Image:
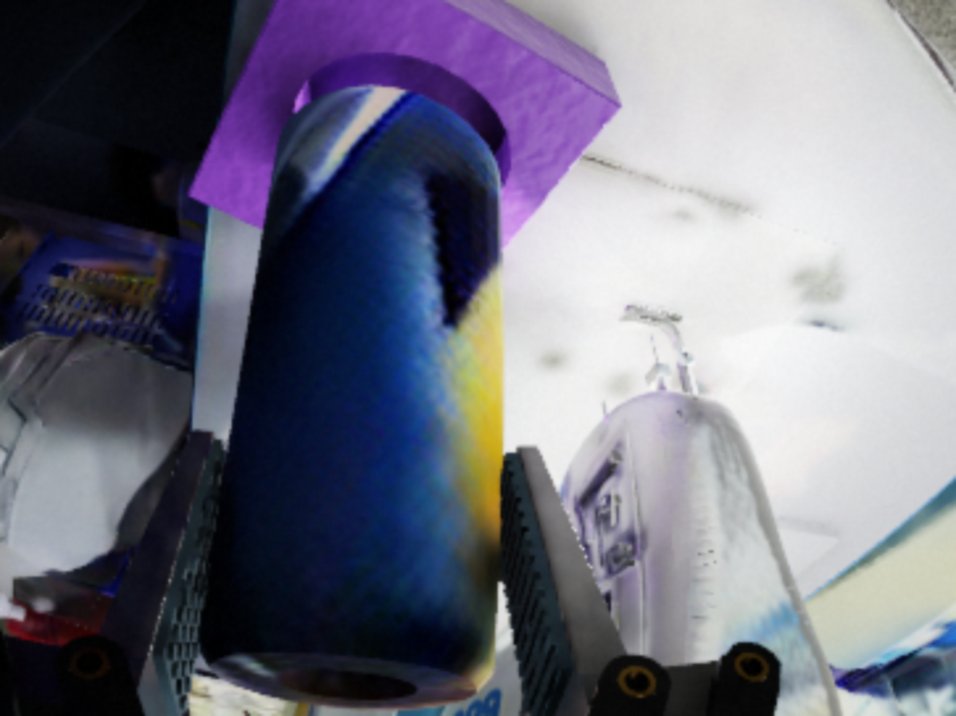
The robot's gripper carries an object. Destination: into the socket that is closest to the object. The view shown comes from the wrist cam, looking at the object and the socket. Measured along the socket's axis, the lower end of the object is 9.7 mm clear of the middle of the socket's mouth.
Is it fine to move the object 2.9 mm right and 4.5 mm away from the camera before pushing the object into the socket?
Not yet. That move goes the wrong way. Swing the object's tail end 4.7° left and 3.1° towards the camera, pivoting on its leading end. Shift the object 2.9 mm right and 4.5 mm towards the camera. Then push it straight in.

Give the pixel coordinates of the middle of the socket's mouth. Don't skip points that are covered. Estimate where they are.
(402,142)

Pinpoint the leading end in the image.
(390,166)

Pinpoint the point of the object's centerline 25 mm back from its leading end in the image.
(389,211)

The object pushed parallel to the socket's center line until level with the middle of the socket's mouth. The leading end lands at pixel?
(393,152)
